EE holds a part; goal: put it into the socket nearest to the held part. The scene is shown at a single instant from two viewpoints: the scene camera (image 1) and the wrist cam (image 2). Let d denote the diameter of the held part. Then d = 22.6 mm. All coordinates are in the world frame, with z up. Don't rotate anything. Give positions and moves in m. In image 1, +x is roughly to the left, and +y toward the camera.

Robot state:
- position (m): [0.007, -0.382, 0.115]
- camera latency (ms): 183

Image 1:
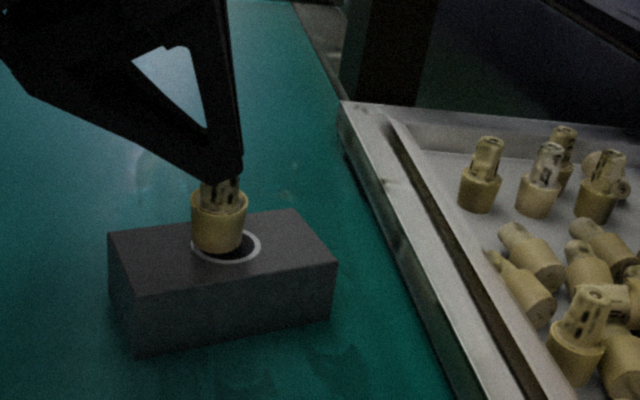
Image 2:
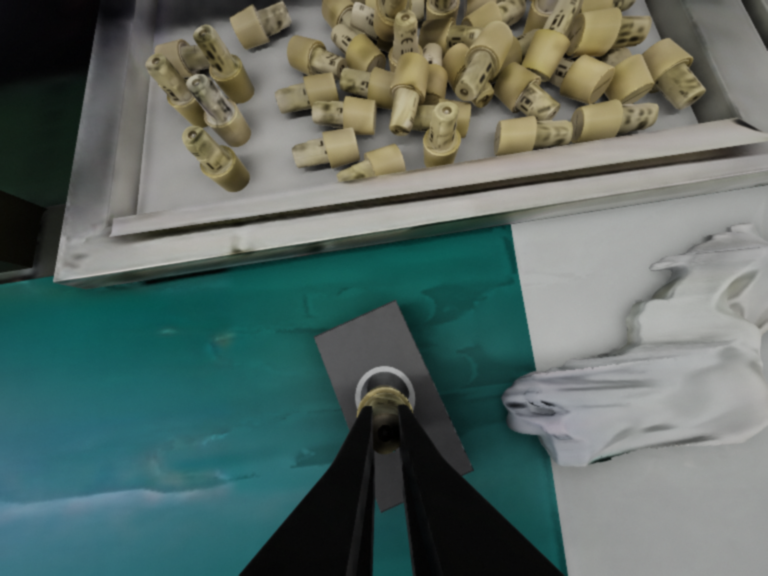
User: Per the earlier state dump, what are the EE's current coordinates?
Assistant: [0.007, -0.382, 0.115]
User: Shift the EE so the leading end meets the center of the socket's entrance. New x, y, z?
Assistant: [0.003, -0.382, 0.113]
